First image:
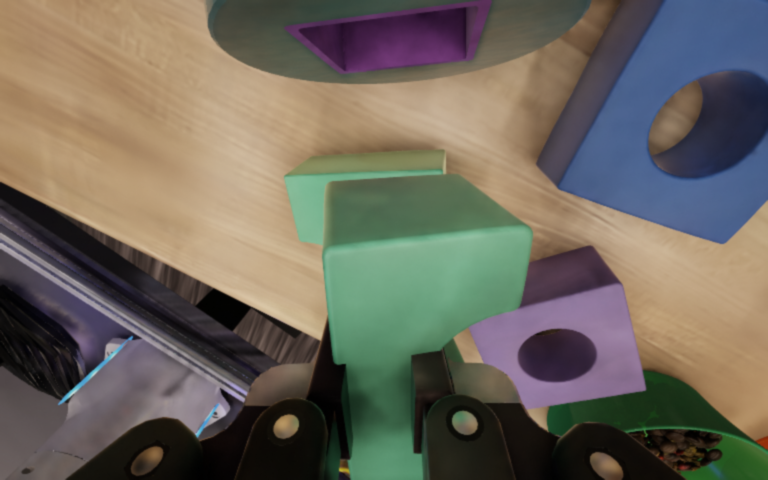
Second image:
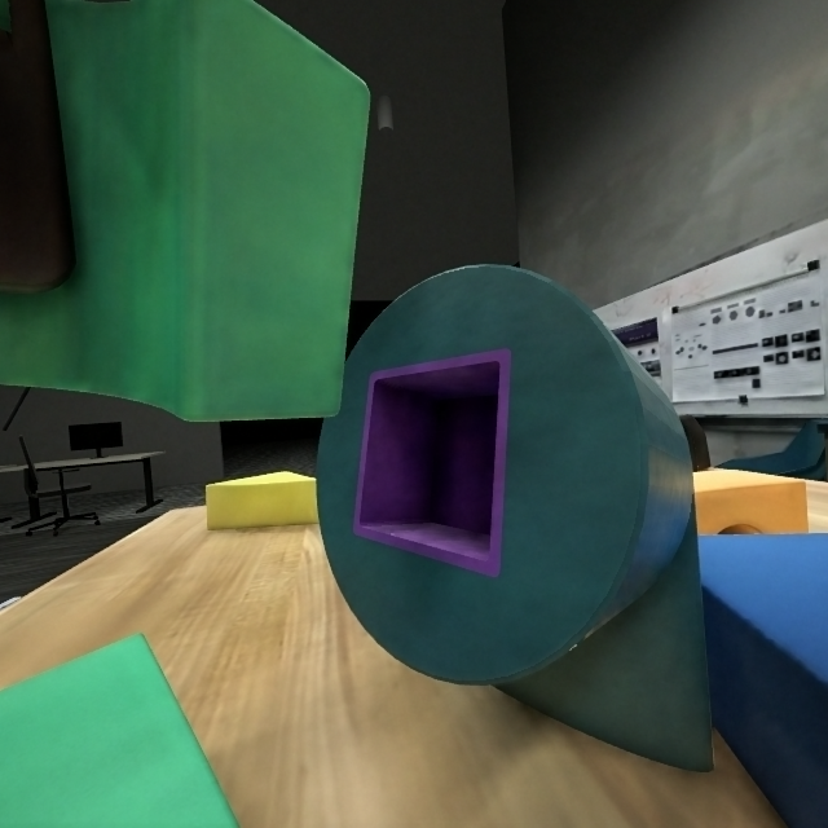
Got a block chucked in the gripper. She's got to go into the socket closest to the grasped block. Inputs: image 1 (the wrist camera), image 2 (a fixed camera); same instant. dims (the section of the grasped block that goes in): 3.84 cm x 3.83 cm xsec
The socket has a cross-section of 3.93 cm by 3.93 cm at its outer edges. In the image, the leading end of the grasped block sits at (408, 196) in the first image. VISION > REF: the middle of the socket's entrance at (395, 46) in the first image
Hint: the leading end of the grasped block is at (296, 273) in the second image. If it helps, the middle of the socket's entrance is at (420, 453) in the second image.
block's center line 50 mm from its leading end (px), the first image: (409, 366)
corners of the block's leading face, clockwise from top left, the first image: (324, 180), (461, 170), (536, 221), (318, 241)
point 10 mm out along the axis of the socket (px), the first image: (397, 86)
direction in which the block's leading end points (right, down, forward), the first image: [-0.04, -0.90, -0.43]
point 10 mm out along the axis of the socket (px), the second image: (388, 448)
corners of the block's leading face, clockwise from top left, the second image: (260, 169), (383, 91), (347, 418), (249, 372)
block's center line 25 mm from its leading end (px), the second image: (84, 220)
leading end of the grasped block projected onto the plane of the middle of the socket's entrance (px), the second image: (443, 345)
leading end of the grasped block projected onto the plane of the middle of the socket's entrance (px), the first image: (400, 2)
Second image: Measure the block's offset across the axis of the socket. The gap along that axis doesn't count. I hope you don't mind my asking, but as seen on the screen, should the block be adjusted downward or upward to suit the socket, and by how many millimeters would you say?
Downward, 25.5 mm
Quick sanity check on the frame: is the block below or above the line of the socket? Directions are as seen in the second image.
Above
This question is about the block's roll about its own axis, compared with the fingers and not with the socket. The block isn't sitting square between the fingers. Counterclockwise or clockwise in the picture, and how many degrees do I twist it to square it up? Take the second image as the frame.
Counterclockwise, 9°
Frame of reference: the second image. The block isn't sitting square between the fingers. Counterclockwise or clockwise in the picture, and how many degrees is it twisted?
Clockwise, 9°
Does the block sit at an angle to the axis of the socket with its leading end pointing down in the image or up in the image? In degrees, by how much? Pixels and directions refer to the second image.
up, 12 degrees
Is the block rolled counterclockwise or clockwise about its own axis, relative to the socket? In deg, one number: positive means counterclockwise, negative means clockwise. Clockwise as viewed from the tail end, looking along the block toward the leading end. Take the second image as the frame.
-17
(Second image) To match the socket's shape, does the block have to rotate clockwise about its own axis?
no
